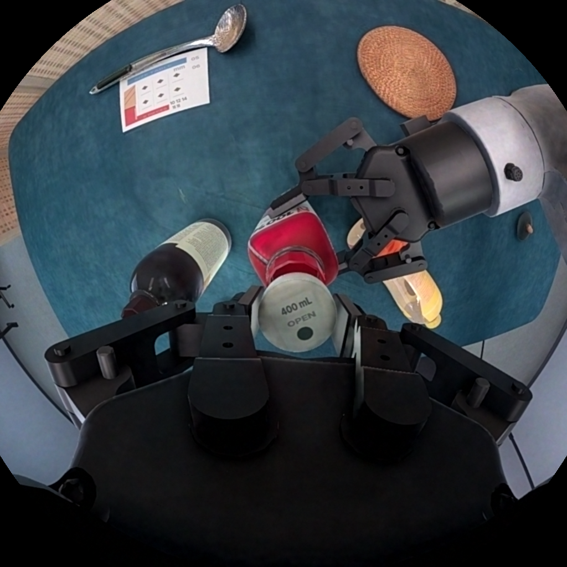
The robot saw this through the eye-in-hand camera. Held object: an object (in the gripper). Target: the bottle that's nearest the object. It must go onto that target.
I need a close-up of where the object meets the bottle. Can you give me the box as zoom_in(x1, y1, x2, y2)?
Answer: zoom_in(210, 240, 360, 390)
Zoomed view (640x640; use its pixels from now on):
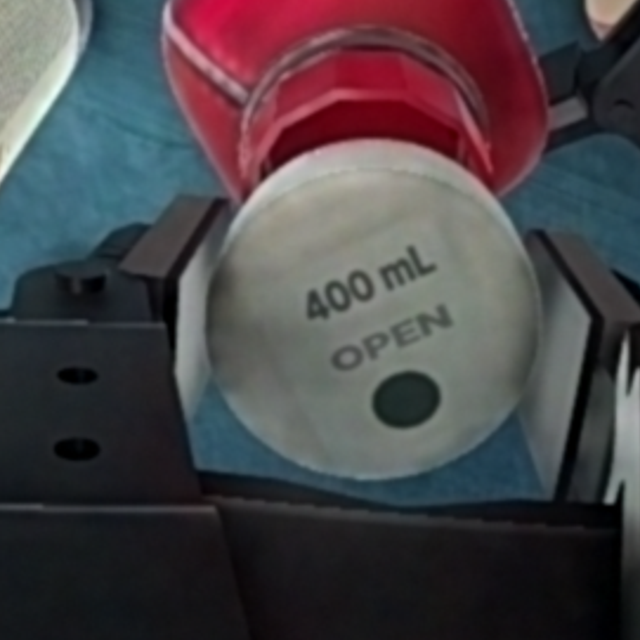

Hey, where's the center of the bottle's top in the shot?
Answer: x=367, y=206

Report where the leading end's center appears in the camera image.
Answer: x=371, y=287

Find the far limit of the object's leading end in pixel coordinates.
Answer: x=377, y=422

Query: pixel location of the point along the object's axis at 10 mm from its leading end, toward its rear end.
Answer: x=372, y=313

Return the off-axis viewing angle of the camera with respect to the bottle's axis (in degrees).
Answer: 29

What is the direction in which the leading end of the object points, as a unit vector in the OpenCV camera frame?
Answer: [0.05, -0.22, 0.97]

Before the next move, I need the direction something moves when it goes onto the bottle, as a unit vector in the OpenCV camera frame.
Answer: [0.02, -0.47, 0.88]

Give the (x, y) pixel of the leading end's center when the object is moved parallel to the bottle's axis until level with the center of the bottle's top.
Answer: x=370, y=258

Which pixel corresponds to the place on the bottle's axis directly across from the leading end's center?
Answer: x=368, y=233

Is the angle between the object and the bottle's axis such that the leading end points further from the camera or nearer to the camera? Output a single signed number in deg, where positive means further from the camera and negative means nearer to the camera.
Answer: +15

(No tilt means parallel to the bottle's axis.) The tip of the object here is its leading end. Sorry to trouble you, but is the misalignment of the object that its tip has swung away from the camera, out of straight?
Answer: Yes

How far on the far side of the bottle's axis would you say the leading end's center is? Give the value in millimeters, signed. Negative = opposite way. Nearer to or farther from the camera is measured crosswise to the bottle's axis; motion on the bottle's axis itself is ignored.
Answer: +8

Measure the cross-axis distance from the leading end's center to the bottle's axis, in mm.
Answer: 8
